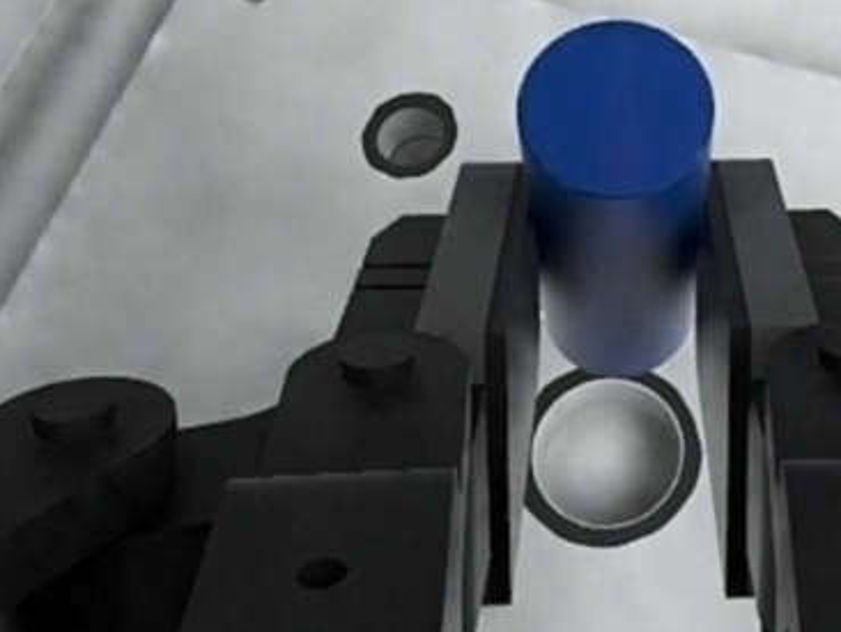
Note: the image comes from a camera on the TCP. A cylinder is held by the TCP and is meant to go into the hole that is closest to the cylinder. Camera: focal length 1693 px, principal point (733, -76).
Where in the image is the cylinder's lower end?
(619, 304)

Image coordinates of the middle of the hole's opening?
(607, 451)

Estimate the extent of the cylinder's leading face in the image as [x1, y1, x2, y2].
[542, 232, 694, 379]

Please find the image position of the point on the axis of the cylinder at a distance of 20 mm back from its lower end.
(617, 235)

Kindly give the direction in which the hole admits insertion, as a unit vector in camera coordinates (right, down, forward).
[0.01, 0.56, 0.83]

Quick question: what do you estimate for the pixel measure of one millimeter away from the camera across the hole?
8.6

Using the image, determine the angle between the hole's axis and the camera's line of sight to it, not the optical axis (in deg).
17.3

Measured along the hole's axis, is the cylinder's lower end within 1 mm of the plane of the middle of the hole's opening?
no

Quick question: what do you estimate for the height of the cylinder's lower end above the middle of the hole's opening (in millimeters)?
27

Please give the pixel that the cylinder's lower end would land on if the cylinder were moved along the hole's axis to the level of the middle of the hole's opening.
(633, 389)

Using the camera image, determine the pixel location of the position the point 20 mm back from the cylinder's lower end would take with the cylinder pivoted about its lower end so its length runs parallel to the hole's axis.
(605, 225)

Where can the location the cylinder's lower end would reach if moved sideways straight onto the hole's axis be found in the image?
(589, 372)

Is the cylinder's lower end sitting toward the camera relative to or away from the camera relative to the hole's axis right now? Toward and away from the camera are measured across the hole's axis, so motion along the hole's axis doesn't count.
away

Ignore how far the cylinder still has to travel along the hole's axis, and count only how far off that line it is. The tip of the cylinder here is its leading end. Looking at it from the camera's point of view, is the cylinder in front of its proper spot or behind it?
behind

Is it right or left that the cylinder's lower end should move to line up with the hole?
left

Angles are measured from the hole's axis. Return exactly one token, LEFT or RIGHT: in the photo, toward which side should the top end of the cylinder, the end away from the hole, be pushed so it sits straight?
LEFT

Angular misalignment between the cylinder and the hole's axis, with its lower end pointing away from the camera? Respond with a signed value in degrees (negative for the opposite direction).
+3.5

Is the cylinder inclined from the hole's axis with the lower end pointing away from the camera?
yes

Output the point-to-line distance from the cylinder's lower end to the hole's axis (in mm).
8
